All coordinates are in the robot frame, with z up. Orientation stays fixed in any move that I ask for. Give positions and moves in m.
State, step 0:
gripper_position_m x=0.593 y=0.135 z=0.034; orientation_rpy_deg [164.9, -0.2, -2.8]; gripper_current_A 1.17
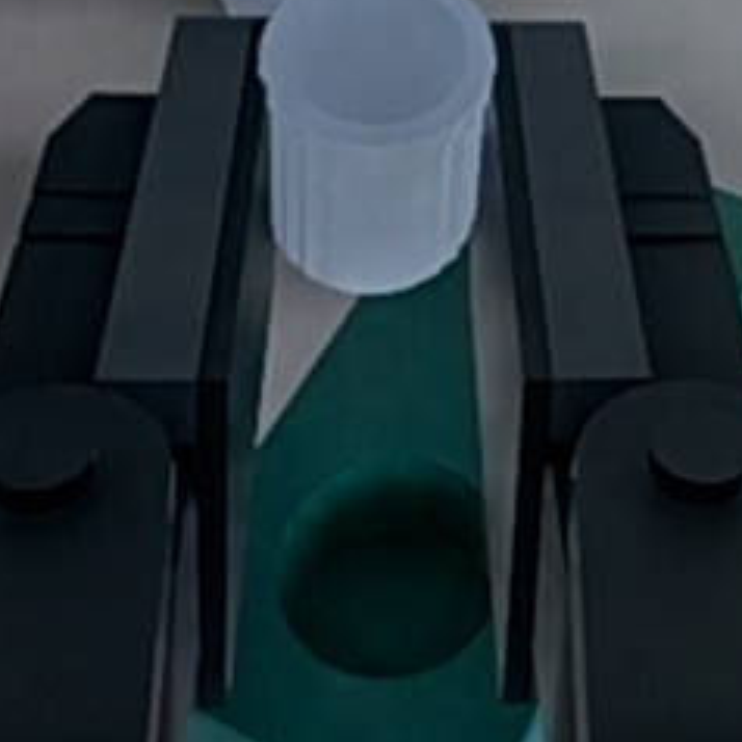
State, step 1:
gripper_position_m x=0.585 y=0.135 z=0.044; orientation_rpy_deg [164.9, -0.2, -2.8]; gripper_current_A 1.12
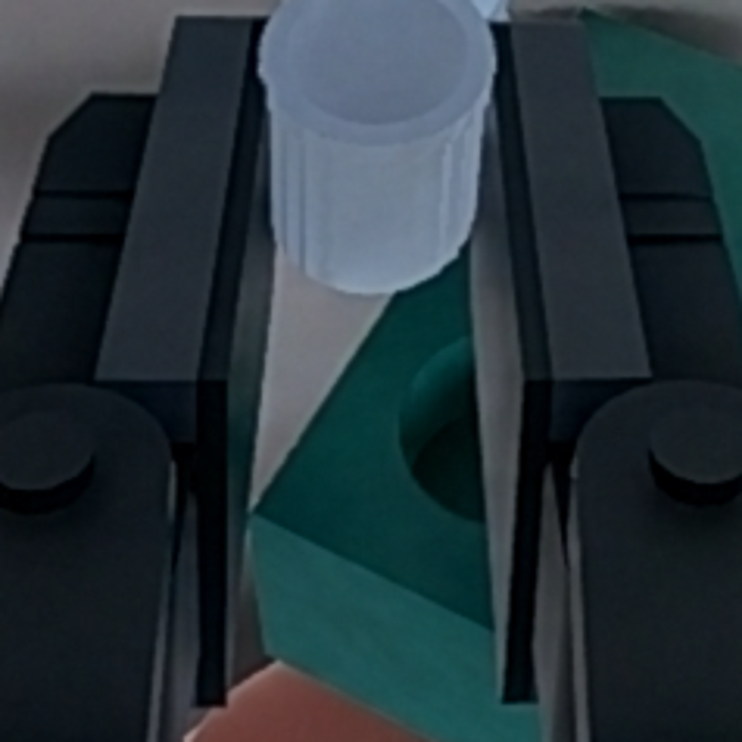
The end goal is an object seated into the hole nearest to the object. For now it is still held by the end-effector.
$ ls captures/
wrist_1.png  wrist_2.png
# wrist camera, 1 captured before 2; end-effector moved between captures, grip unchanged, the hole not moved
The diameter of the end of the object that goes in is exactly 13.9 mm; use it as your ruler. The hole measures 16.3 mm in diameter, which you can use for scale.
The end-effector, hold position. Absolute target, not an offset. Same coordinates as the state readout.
x=0.585 y=0.135 z=0.044
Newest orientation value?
[164.9, -0.2, -2.8]
